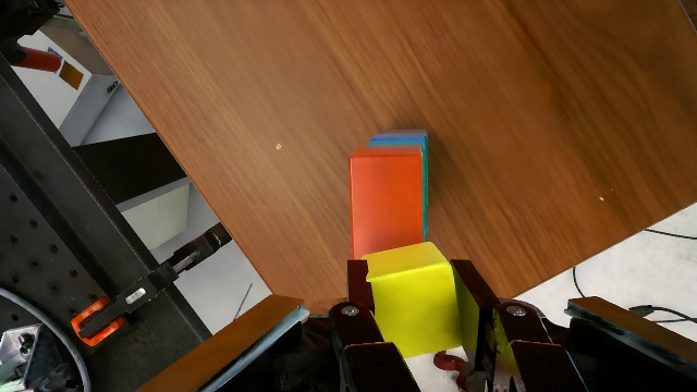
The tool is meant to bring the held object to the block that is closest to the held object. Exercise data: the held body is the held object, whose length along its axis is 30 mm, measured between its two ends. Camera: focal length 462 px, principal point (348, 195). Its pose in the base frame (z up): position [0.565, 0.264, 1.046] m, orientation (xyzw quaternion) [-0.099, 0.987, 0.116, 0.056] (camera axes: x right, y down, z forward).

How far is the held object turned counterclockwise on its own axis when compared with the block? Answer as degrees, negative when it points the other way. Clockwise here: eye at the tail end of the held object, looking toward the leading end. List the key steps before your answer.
Across its leading end, its midline runs from (366, 290) to (439, 276)
Matched to the block, that would run from (365, 285) to (440, 282)
So it's rolled about 9° counterclockwise
Final answer: 9

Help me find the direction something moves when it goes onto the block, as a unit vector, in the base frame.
[0.00, 0.00, -1.00]

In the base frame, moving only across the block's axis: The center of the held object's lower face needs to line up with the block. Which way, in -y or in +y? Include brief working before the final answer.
Move right ≈ -8.8 mm, along [-0.99, -0.10, 0.00]
Move away from the camera ≈ -16.7 mm, along [-0.10, 0.99, 0.00]
y: -8.8 × -0.1 + -16.7 × 0.99 = -15.7 mm
Final answer: -y

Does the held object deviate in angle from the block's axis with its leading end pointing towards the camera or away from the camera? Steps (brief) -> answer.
Leading end at (402, 283)
20 mm back along its center line: (411, 302)
If it were straight, that would be at (401, 307)
The difference has a component of 5.3 px towards the camera
At about 2.71 px/mm, that's 5.3 / 2.71 = 2.0 mm
Its tail end leans asin(2.0 / 20) = 6° that way, so its leading end points away from the camera
Final answer: Away

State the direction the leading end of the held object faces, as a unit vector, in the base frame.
[0.14, 0.11, -0.98]

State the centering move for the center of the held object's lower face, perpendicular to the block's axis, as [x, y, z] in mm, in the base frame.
[10.5, -15.7, 0.0]

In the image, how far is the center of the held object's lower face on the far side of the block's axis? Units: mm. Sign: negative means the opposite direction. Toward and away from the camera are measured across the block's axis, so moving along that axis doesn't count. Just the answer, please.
16.7

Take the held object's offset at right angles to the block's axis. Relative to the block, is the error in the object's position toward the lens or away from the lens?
Away from the lens

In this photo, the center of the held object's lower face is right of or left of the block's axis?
Right

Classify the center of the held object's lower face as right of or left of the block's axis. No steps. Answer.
Right

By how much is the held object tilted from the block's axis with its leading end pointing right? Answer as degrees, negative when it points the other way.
-9

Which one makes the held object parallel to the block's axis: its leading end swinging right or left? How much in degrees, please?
Right, 9°
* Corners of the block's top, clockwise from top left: (347, 155), (422, 154), (423, 298), (353, 296)
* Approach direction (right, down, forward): [0.13, -0.22, 0.97]
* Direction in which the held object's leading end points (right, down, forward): [-0.02, -0.14, 0.99]
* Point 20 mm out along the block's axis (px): (383, 244)
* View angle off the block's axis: 17°
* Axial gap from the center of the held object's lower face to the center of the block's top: 14.3 mm
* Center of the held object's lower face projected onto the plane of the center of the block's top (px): (403, 269)
